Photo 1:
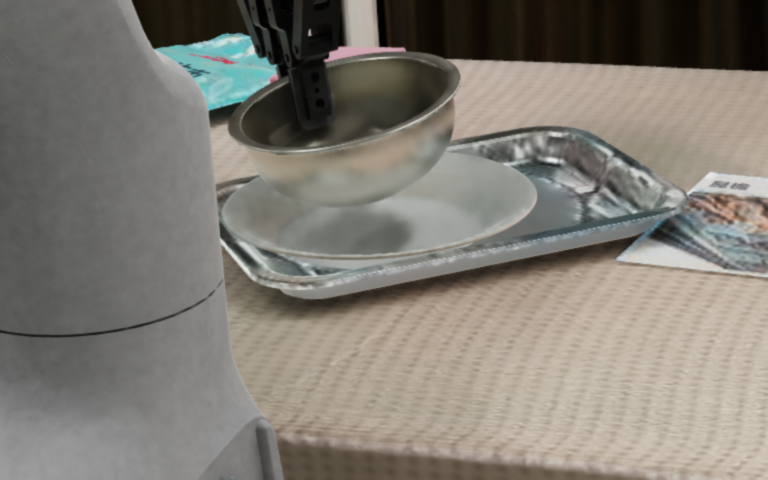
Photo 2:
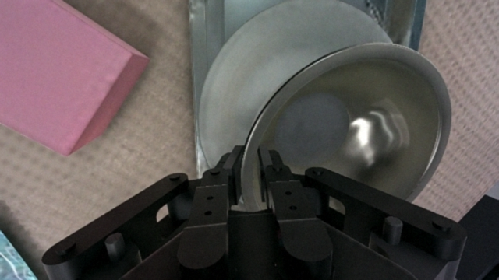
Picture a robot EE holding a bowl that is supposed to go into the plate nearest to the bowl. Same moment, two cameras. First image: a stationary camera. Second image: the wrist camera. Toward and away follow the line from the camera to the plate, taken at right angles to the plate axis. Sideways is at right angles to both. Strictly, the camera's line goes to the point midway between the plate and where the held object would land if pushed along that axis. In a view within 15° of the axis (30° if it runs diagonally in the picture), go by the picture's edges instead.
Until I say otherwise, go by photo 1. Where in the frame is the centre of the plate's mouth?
(377, 200)

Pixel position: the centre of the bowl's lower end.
(364, 182)

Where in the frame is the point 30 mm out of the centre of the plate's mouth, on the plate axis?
(374, 151)

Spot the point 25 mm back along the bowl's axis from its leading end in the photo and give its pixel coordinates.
(354, 143)

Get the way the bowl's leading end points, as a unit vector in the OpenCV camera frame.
[0.22, 0.89, 0.41]

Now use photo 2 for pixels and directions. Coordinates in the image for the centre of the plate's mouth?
(311, 121)

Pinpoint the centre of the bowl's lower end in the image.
(312, 131)

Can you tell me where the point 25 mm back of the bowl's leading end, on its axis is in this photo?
(328, 144)

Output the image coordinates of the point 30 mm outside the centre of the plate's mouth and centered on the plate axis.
(330, 128)

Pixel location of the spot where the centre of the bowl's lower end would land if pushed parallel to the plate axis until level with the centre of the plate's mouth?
(306, 128)

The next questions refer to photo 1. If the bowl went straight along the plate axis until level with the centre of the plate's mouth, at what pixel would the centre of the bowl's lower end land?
(365, 199)

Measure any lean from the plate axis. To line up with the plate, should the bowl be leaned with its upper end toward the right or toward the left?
Its upper end should be leaned toward the right.

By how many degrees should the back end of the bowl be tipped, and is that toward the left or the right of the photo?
9°, toward the right.

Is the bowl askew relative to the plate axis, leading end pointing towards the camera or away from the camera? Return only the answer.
Away

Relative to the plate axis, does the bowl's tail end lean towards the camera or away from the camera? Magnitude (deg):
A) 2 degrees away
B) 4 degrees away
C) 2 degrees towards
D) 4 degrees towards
D

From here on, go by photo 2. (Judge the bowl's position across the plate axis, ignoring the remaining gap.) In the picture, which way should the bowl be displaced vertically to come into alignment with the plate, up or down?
Up
